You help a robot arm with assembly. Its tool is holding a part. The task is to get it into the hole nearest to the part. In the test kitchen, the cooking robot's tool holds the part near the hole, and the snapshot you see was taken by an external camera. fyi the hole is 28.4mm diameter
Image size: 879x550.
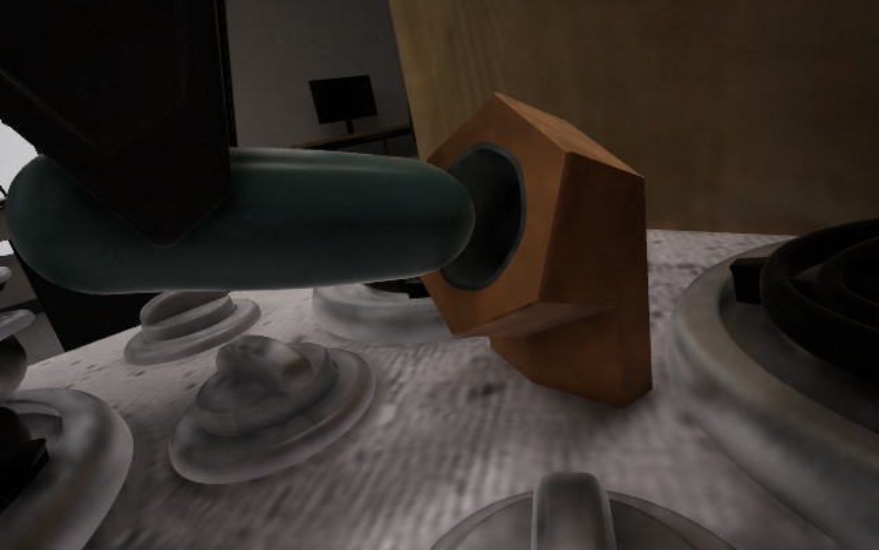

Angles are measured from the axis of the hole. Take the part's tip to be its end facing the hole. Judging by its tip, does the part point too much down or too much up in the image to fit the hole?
up

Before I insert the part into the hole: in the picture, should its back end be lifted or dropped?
Lifted

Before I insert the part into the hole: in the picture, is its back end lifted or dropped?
Dropped

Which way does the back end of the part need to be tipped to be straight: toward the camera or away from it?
The back end needs to be tipped toward the camera.

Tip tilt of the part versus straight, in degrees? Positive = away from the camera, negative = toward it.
-7°
